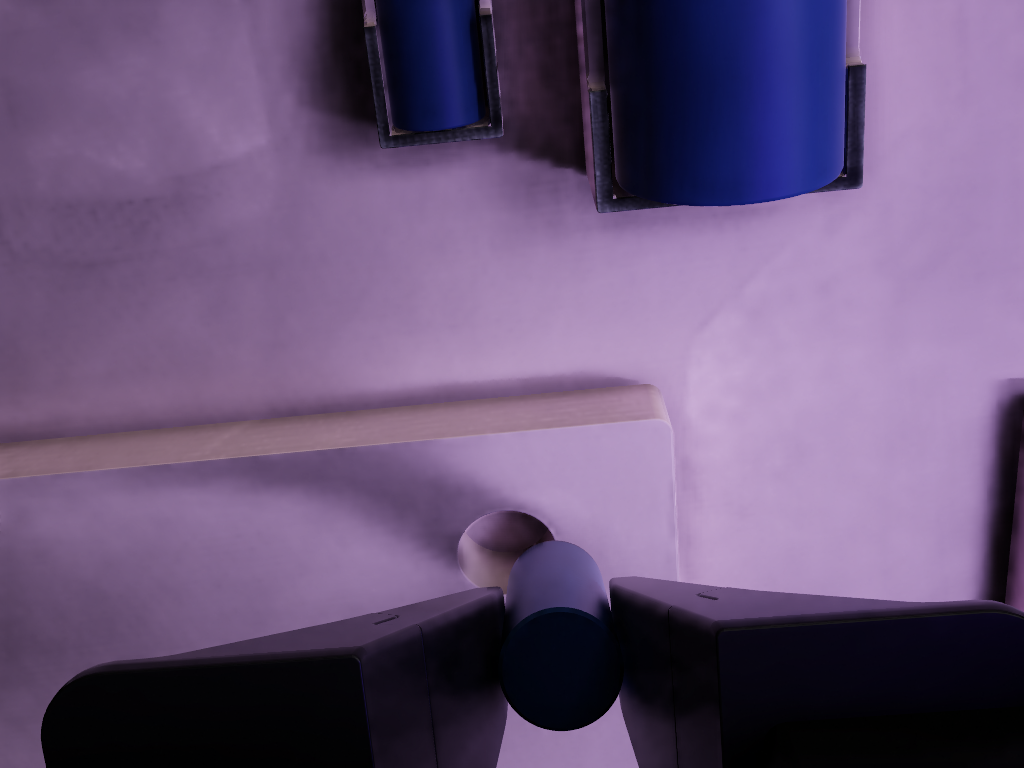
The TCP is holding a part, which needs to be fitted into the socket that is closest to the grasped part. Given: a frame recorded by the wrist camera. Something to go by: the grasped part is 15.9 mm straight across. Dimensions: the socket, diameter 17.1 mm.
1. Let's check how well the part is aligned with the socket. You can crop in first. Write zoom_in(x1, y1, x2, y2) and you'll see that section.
zoom_in(360, 308, 820, 768)
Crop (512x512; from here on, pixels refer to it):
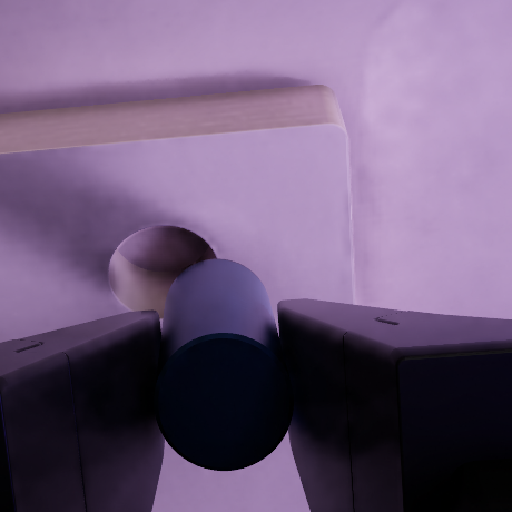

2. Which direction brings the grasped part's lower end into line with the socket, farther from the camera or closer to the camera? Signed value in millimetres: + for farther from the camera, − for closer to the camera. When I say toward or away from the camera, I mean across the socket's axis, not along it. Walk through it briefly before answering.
Leading end at [217, 310], socket at [163, 273]
Gap along the axis ≈ 11.7 mm
Pushed straight in, it lands at [213, 267]
Its miss has a component of 2.7 px closer to the camera
Scale that way ≈ 5.37 px/mm
Offset = 2.7 / 5.37 = 0.5 mm
Answer: 0.5

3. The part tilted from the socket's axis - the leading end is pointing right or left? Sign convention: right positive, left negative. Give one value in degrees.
1

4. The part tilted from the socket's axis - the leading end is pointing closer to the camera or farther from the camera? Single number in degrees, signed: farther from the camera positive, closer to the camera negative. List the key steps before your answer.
Leading end at [217, 310]
30 mm back along its center line: [220, 360]
If it were straight, that would be at [229, 444]
The difference has a component of 72.8 px closer to the camera
At about 6.25 px/mm, that's 72.8 / 6.25 = 11.6 mm
Its rear end leans asin(11.6 / 30) = 23° that way, so its leading end points farther from the camera
Answer: 23

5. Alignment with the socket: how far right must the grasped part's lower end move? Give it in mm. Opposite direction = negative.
-7.9

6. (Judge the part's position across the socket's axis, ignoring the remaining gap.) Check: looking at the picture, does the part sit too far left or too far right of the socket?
Too far right

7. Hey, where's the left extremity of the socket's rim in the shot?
[108, 276]

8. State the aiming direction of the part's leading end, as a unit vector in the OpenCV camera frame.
[0.02, -0.04, 1.00]
